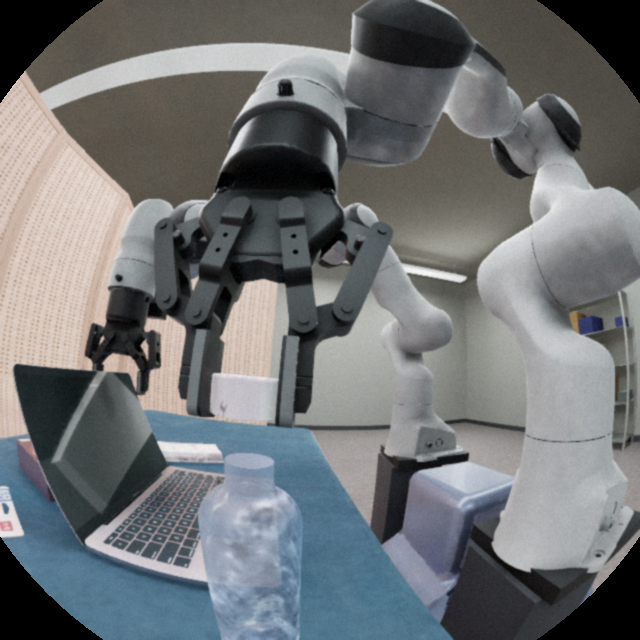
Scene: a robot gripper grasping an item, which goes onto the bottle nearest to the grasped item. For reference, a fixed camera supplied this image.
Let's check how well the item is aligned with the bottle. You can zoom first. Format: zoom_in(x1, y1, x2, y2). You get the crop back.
zoom_in(140, 350, 320, 530)
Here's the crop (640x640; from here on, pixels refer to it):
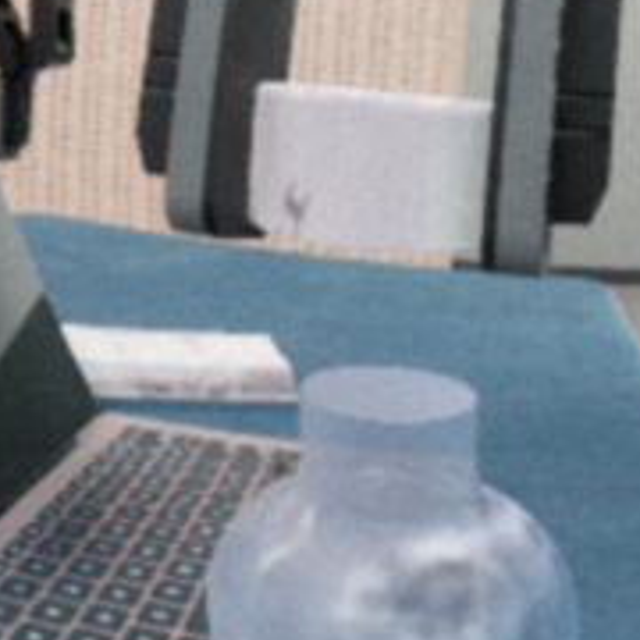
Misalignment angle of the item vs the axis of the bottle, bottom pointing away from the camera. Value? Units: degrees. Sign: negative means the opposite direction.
1
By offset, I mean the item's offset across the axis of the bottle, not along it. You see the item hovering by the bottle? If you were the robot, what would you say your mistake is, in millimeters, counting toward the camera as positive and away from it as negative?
+15 mm
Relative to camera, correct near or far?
Far
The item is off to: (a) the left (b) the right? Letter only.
a
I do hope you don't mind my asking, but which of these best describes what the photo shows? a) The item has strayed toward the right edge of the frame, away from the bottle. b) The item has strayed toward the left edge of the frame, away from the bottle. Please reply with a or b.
b
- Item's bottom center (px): (373, 228)
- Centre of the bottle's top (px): (388, 391)
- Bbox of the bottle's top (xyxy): [299, 365, 477, 422]
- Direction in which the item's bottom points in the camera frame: [-0.07, 0.98, -0.20]
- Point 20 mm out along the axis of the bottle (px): (393, 262)
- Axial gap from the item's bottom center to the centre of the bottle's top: 27 mm
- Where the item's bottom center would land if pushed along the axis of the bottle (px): (368, 426)
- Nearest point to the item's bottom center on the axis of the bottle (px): (395, 213)
